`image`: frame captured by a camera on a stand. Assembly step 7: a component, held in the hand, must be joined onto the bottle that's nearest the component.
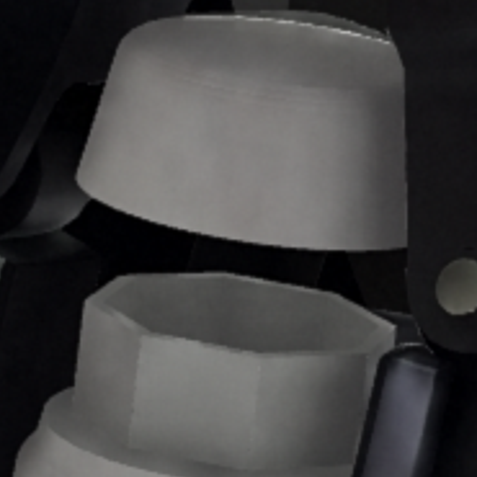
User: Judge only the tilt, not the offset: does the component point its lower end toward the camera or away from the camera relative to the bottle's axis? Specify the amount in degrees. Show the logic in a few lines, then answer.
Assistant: If it were straight, the component would be seen about 77° from end-on
It's seen about 77° from end-on
Its upper end leans 77 - 77 = 0°
Answer: 0 degrees
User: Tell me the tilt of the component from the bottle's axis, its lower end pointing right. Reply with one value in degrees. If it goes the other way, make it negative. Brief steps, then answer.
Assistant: Lower end at [261, 200]
10 mm back along its center line: [277, 92]
If it were straight, that would be at [274, 92]
The difference has a component of 3.0 px right
At about 11.21 px/mm, that's 3.0 / 11.21 = 0.3 mm
Its upper end leans asin(0.3 / 10) = 2° that way, so its lower end points left
Answer: -2
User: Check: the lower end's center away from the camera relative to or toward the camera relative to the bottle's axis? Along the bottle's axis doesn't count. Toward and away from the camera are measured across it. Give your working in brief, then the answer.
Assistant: Lower end at [261, 200], bottle at [242, 313]
Gap along the axis ≈ 10.0 mm
Pushed straight on, it lands at [247, 307]
Its miss has a component of 6.8 px away from the camera
Scale that way ≈ 2.84 px/mm
Offset = 6.8 / 2.84 = 2.4 mm
Answer: Away
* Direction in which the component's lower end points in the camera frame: [-0.16, 0.97, 0.20]
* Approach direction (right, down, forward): [-0.13, 0.97, 0.21]
